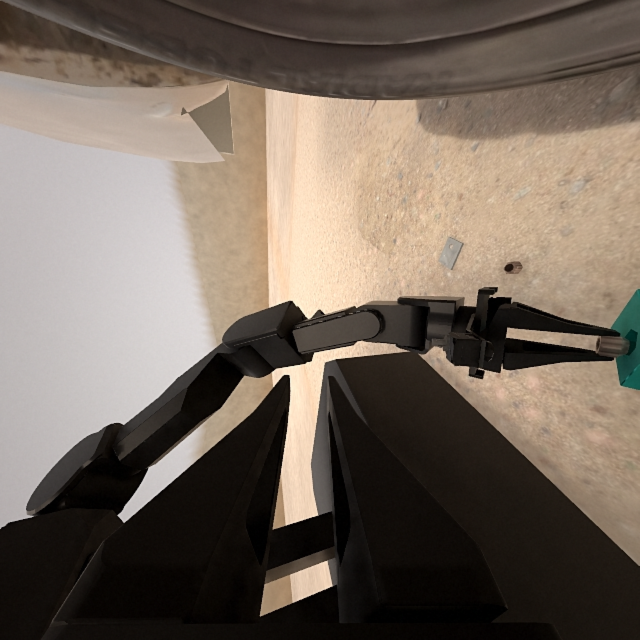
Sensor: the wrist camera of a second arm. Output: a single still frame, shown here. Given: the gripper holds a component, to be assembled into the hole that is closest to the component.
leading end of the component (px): (626, 347)
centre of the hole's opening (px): (628, 343)
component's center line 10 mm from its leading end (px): (607, 344)
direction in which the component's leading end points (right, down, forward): [0.69, 0.12, -0.71]
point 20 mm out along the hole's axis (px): (593, 338)
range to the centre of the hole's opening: 33.1 cm
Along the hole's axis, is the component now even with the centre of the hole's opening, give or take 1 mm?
yes
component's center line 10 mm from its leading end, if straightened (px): (608, 344)
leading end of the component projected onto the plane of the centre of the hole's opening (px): (628, 347)
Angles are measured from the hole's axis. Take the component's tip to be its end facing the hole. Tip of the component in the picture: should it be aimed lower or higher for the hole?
lower
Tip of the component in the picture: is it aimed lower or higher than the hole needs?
higher
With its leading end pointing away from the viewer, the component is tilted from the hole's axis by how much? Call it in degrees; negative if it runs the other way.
-5
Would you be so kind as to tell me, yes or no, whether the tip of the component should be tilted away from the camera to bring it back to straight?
Yes
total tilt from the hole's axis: 7 degrees
